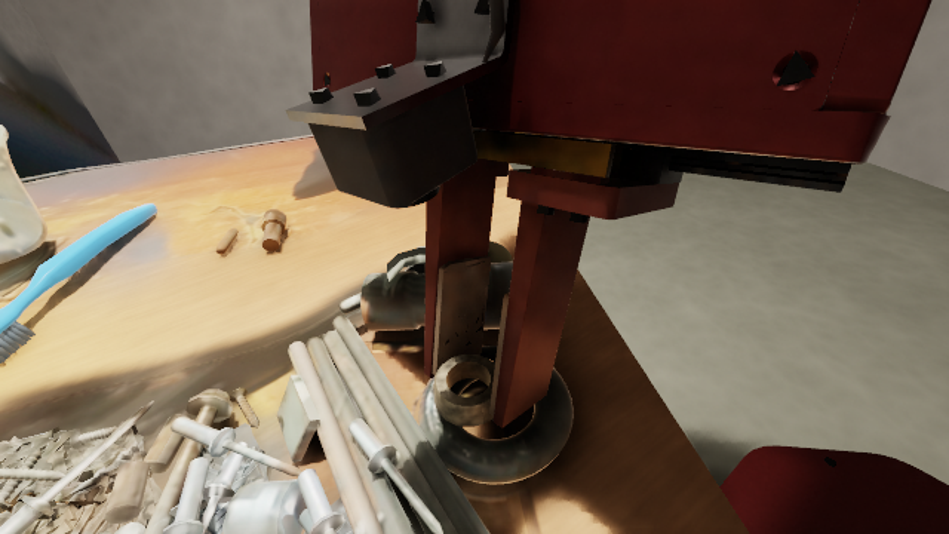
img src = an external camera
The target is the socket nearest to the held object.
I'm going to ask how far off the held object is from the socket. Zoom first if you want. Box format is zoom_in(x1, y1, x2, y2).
zoom_in(380, 264, 650, 534)
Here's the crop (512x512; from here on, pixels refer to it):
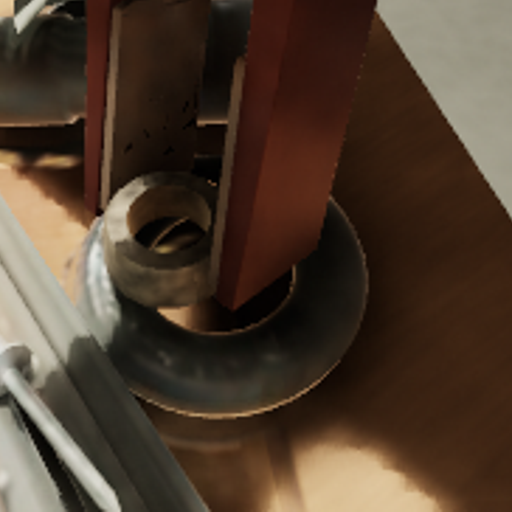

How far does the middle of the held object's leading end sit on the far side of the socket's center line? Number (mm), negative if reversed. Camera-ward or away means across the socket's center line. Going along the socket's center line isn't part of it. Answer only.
-1.2

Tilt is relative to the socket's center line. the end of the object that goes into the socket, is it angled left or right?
left

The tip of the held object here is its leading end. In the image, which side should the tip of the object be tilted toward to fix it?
Right
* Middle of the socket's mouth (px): (216,250)
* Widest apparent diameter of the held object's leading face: 134 px
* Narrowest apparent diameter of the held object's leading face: 112 px
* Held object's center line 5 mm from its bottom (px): (169,229)
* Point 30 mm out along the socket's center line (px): (203,127)
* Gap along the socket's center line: 3.8 mm
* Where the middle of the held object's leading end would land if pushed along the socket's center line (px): (172,262)
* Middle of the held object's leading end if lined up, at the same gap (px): (215,236)
